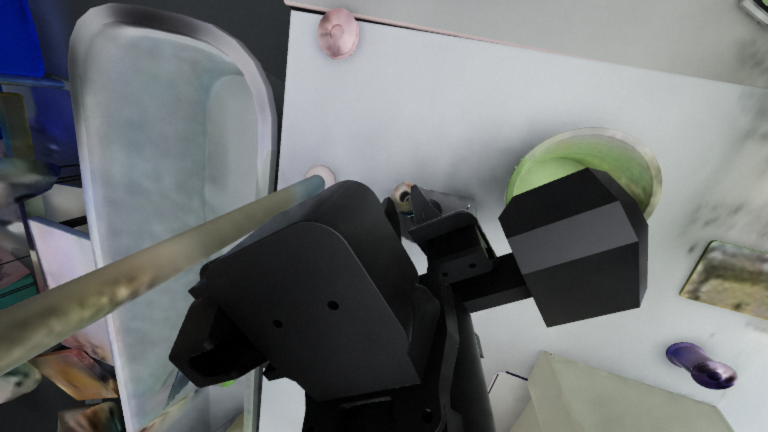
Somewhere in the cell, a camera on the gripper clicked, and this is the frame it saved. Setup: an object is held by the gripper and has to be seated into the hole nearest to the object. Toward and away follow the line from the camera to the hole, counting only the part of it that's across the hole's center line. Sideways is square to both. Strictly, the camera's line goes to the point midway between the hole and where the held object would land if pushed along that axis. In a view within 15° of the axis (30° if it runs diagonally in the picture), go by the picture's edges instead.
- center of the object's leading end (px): (410, 201)
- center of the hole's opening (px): (425, 214)
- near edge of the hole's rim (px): (437, 223)

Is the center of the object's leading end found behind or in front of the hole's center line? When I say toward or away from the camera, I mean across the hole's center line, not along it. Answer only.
behind
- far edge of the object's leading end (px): (400, 193)
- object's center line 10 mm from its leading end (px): (404, 197)
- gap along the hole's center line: 3.3 mm
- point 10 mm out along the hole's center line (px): (419, 209)
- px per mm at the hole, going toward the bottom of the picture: 1.4
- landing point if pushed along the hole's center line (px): (412, 203)
